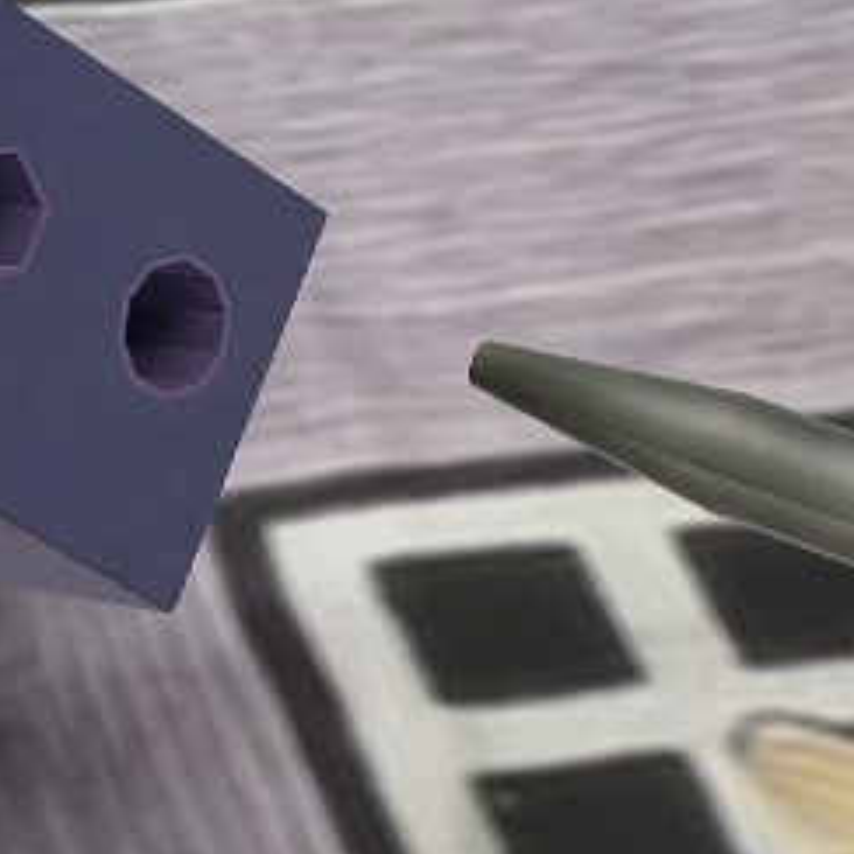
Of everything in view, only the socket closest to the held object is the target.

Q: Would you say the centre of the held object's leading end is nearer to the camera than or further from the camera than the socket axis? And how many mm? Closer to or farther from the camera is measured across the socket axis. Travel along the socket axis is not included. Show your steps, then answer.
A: Leading end at x=479, y=362, socket at x=175, y=326
Gap along the axis ≈ 27.1 mm
Pushed straight in, it lands at x=141, y=325
Its miss has a component of 33.1 px nearer to the camera
Scale that way ≈ 13.42 px/mm
Offset = 33.1 / 13.42 = 2.5 mm
Answer: Nearer, 2.5 mm
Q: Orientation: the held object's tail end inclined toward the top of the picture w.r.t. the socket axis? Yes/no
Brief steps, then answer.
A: Leading end at x=479, y=362
10 mm back along its center line: x=647, y=425
If it were straight, that would be at x=617, y=378
The difference has a component of 44.4 px toward the bottom of the picture
At about 19.67 px/mm, that's 44.4 / 19.67 = 2.3 mm
Its tail end leans asin(2.3 / 10) = 13° that way, so its leading end points toward the top of the picture
Answer: No
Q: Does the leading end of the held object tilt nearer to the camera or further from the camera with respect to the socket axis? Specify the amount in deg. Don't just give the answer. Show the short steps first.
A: If it were straight, the held object would be seen about 45° from end-on
It's seen about 67° from end-on
Its tail end leans 67 - 45 = 22° further from the camera, so its leading end points nearer to the camera
Answer: Nearer, 22°
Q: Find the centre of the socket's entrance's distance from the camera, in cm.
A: 27.7 cm
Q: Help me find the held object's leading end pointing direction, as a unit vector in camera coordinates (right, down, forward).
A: [-0.83, -0.32, 0.45]
